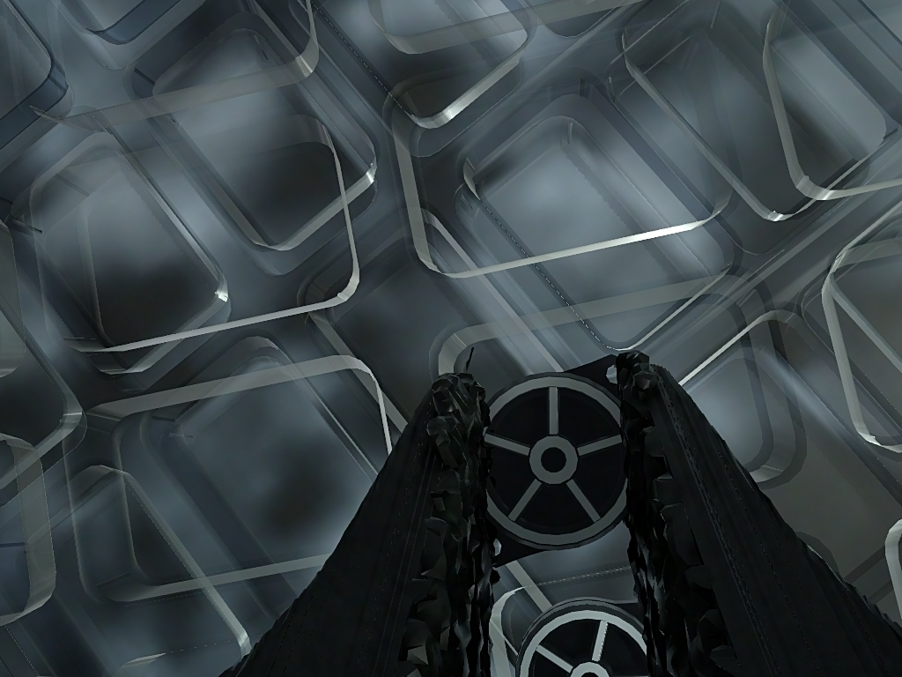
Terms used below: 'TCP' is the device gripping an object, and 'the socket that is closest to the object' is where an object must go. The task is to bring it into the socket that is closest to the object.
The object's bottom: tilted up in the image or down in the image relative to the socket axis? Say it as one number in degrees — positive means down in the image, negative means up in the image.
0.5
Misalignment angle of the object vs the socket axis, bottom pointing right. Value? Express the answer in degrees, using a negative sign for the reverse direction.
0.0
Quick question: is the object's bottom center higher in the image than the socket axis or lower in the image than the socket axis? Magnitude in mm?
lower, 7.3 mm
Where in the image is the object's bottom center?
(554, 460)
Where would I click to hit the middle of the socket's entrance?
(612, 401)
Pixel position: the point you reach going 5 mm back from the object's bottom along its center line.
(553, 460)
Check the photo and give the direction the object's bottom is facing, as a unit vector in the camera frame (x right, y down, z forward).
[0.12, 0.13, 0.98]
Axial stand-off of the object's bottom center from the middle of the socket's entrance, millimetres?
Hard to tell from nearly end-on: roughly 11 to 24 mm. A side view would settle it.
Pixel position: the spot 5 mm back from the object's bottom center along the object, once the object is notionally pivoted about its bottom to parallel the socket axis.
(553, 460)
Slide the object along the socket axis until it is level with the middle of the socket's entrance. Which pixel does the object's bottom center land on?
(555, 460)
